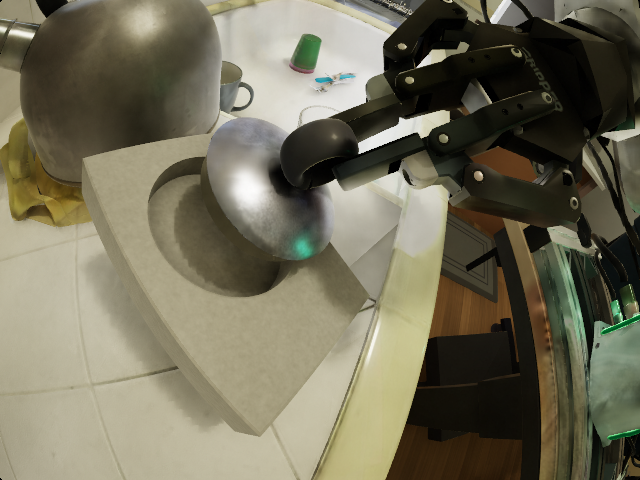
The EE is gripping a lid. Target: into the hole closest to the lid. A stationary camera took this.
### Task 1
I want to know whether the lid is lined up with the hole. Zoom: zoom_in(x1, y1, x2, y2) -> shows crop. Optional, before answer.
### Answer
zoom_in(70, 50, 370, 350)
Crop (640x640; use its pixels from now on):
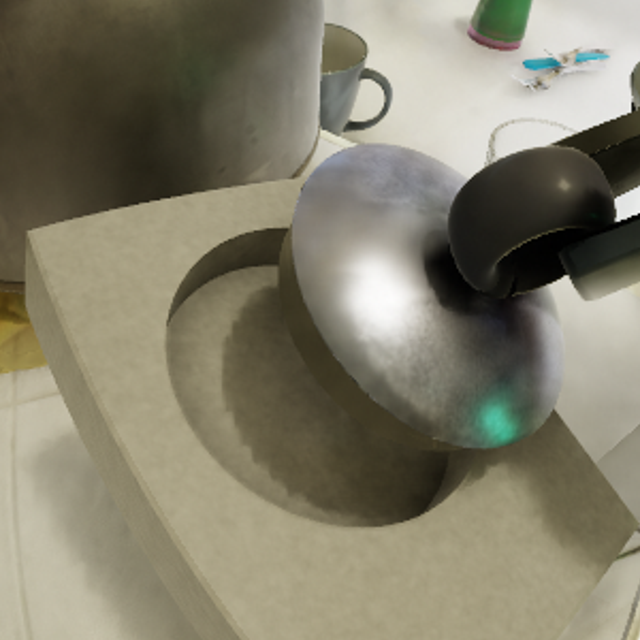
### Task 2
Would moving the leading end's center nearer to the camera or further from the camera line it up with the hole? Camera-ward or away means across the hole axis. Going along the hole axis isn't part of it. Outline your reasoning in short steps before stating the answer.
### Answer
Leading end at x=413, y=308, hole at x=339, y=358
Gap along the axis ≈ 13.6 mm
Pushed straight in, it lands at x=385, y=341
Its miss has a component of 42.2 px further from the camera
Scale that way ≈ 3.08 px/mm
Offset = 42.2 / 3.08 = 13.7 mm
Answer: nearer
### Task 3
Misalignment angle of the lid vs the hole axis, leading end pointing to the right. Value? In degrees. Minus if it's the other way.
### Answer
-9
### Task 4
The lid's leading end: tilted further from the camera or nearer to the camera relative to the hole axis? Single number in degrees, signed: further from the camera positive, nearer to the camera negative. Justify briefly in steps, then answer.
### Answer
If it were straight, the lid would be seen about 50° from end-on
It's seen about 48° from end-on
Its back end leans 50 - 48 = 2° nearer to the camera, so its leading end points further from the camera
Answer: +2
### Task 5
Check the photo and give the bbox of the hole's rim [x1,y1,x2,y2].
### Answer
[165, 227, 482, 527]
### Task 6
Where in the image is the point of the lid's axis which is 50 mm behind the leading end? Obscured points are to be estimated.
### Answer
x=583, y=185
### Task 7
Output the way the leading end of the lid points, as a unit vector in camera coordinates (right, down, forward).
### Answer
[-0.72, 0.35, 0.60]
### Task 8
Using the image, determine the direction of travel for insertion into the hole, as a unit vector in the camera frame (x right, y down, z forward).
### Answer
[-0.63, 0.48, 0.61]
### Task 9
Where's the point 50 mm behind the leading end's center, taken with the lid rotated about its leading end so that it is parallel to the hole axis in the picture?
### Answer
x=557, y=151
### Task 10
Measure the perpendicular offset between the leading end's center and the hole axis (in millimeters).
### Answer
15.0 mm
